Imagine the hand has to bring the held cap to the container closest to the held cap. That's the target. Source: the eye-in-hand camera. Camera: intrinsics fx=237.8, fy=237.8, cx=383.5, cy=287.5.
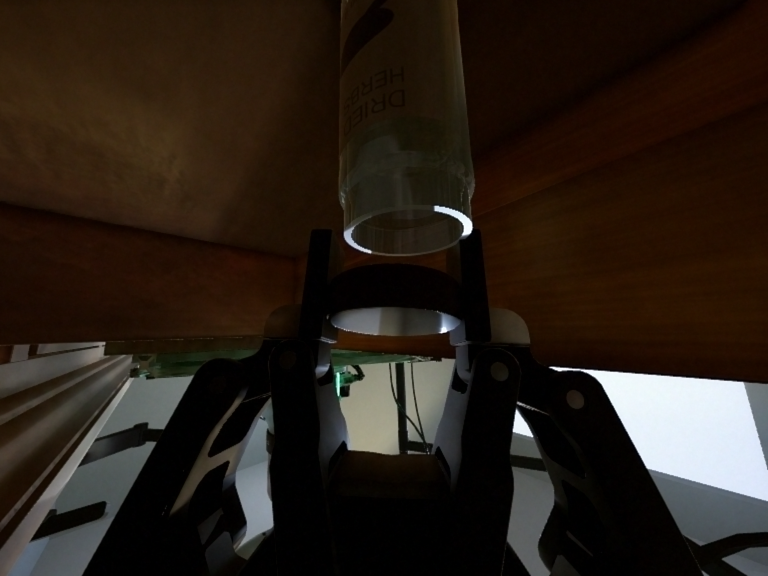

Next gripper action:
Tilt the held cap's rear end 3° right and 11° away from the camera, pivoting on its leading end. Move the held cap 5.0 mm right and 12.0 mm toward the camera. Then slide it straight on.

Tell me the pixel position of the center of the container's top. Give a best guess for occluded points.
x=406, y=237

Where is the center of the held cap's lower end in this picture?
x=394, y=291

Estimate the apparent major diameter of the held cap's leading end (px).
130 px

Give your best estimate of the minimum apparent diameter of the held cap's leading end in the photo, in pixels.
46 px

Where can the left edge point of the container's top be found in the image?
x=345, y=240

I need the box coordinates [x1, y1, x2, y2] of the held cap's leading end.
[330, 262, 459, 308]

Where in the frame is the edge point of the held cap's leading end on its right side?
x=458, y=291

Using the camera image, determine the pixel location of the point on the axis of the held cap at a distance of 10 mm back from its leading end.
x=393, y=318

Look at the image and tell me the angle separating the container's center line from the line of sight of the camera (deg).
68°

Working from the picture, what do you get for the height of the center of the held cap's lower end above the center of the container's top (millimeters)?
14.8 mm

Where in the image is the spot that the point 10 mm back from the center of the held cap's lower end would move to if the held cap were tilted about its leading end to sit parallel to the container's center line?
x=395, y=319

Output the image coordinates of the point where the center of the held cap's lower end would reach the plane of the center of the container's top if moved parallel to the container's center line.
x=392, y=250

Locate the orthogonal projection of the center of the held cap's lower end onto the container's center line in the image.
x=409, y=284
